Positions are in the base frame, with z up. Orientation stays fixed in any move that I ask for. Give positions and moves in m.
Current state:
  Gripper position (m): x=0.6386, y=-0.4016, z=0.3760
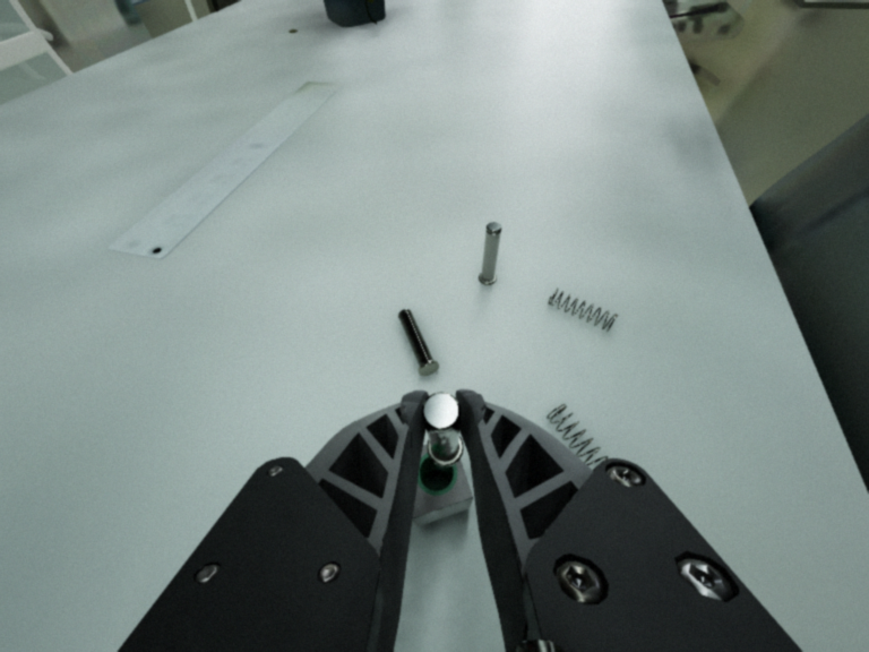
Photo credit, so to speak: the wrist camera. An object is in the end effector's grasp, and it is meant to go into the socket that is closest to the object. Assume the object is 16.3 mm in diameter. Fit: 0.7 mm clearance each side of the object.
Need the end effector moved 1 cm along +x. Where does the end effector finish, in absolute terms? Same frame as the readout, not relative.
x=0.6486, y=-0.4016, z=0.3760
